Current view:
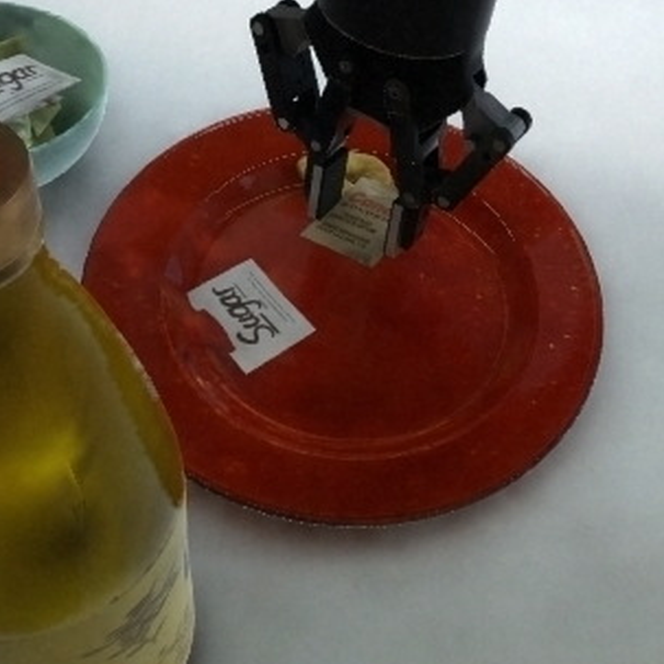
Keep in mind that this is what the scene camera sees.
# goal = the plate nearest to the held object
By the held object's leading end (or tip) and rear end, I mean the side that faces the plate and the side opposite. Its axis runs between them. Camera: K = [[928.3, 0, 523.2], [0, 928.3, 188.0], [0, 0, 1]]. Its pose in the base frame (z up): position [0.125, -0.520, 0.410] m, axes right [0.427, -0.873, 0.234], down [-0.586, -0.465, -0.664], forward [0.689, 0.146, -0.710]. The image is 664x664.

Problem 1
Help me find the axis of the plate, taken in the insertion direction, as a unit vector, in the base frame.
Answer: [0.00, 0.00, -1.00]
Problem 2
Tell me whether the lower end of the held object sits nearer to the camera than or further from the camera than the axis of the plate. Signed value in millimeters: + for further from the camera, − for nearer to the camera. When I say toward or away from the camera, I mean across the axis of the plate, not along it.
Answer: +22.4
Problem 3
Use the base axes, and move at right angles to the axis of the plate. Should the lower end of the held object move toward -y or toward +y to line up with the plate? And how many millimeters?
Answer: -y, 9.3 mm
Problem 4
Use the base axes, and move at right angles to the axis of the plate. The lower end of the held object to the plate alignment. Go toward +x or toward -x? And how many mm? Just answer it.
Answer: -x, 20.4 mm
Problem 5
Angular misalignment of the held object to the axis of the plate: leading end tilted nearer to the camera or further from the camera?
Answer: Nearer
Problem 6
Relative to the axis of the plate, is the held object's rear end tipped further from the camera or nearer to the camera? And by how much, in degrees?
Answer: Further, 8°
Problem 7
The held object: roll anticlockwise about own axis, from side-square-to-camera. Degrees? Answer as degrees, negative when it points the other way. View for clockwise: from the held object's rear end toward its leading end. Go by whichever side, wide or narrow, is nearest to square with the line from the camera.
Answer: -25
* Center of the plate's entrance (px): [357, 276]
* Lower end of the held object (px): [368, 219]
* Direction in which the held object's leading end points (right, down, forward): [-0.23, 0.76, 0.61]
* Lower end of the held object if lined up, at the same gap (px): [362, 252]
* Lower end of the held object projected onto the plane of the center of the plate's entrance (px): [364, 243]
